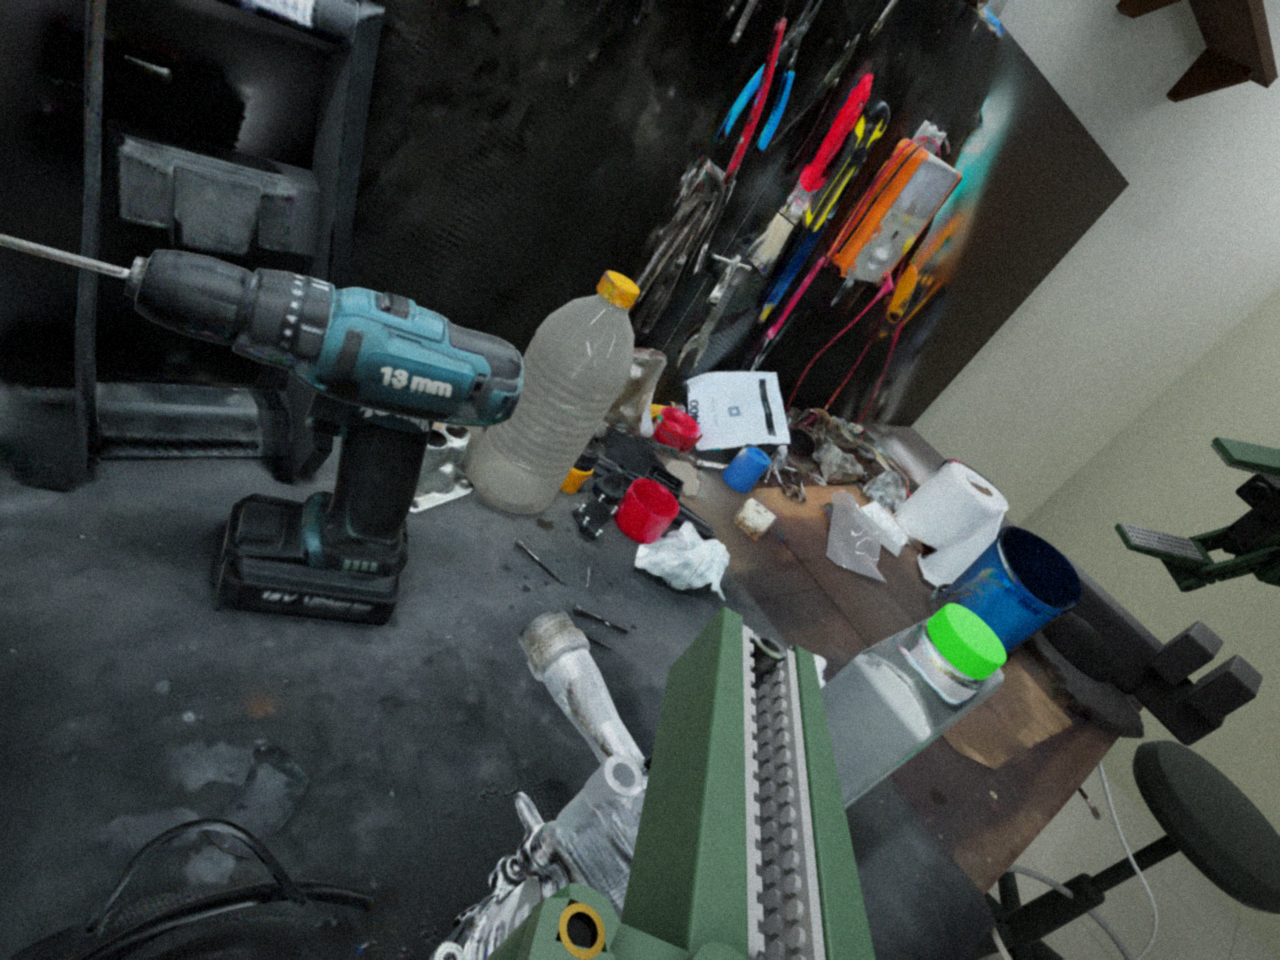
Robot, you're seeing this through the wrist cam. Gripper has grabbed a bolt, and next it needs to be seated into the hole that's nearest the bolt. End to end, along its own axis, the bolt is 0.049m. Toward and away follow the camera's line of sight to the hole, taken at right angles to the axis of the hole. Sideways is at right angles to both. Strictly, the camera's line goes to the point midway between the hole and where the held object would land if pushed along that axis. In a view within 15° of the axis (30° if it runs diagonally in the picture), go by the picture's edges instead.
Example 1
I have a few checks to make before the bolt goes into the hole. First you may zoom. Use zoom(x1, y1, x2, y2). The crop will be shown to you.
zoom(570, 730, 690, 850)
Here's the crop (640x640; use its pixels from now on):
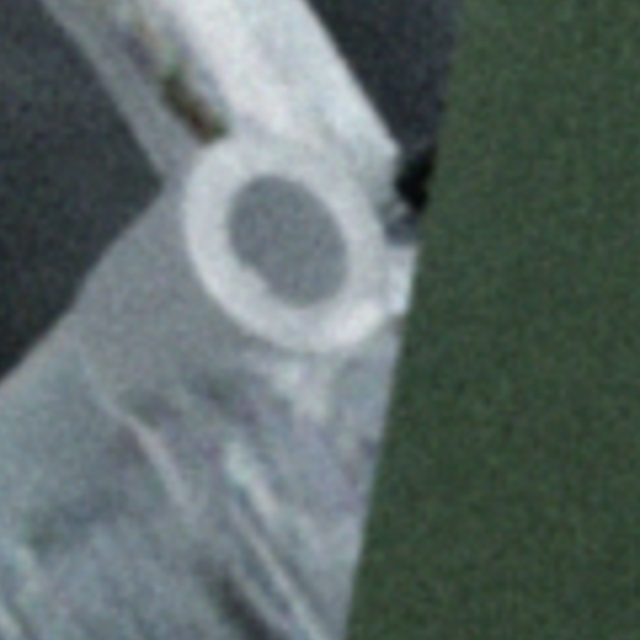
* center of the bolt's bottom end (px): (439, 209)
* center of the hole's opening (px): (289, 238)
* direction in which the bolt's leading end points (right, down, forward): [-0.50, 0.72, 0.47]
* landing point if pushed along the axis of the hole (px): (309, 344)
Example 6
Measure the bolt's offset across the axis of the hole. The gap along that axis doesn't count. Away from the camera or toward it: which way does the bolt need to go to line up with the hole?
away
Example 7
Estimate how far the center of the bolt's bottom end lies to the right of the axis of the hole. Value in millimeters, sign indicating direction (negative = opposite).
4.1
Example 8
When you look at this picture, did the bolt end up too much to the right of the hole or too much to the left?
right
